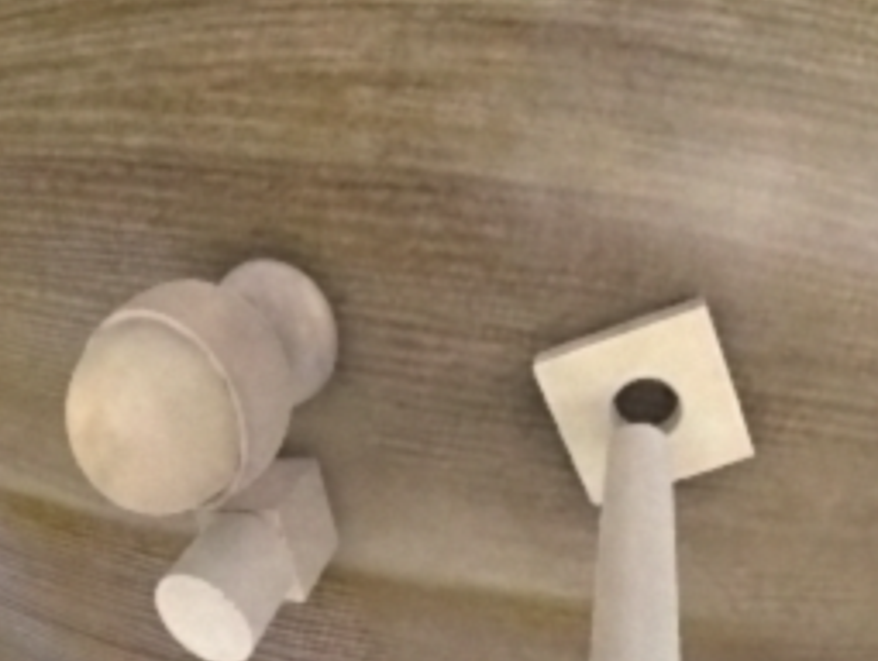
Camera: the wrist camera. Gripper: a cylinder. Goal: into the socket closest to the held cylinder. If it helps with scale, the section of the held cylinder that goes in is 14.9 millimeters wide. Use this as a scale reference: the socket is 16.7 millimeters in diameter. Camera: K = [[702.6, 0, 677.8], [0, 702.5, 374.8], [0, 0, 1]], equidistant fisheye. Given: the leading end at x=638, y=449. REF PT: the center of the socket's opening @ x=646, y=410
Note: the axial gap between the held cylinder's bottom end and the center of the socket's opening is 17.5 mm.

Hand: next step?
Swing the cylinder's tail end 9° closer to the camera, pivoting on its leading end. Shift the cylinder 2 mm right and 2 mm closer to the camera. Then guide it straight in.
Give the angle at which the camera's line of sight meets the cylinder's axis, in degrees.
36°
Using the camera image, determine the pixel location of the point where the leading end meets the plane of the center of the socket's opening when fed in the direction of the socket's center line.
x=638, y=418
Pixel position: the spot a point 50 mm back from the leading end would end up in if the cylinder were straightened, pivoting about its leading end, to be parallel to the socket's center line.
x=641, y=583
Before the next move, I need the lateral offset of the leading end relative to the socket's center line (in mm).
3 mm
